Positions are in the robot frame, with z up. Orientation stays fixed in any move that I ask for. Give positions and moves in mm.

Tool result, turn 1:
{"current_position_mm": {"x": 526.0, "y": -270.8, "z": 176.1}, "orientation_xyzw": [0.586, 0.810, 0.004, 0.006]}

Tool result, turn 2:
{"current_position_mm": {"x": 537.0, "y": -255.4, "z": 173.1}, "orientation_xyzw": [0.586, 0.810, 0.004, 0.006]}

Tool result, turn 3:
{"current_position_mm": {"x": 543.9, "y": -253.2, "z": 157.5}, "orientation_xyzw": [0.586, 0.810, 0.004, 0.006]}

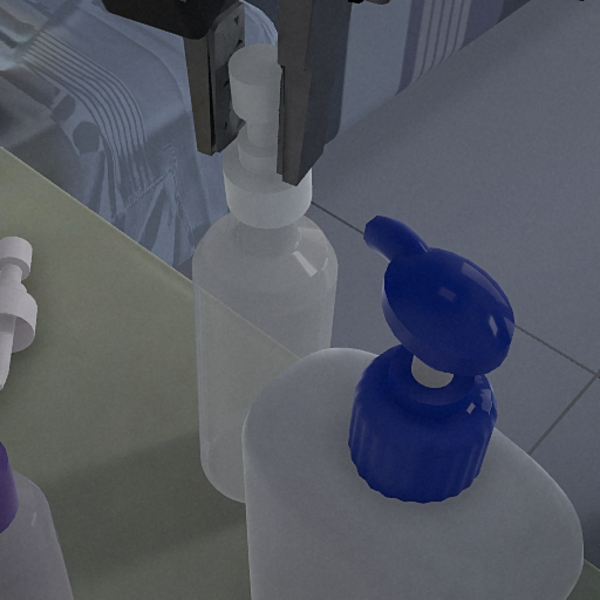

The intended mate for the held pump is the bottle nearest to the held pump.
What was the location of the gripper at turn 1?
{"x": 526.0, "y": -270.8, "z": 176.1}

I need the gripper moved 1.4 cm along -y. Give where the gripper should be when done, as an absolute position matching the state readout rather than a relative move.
{"x": 543.9, "y": -267.2, "z": 157.5}

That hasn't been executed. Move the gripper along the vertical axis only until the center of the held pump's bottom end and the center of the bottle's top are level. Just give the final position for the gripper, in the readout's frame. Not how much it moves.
{"x": 543.9, "y": -253.2, "z": 142.8}
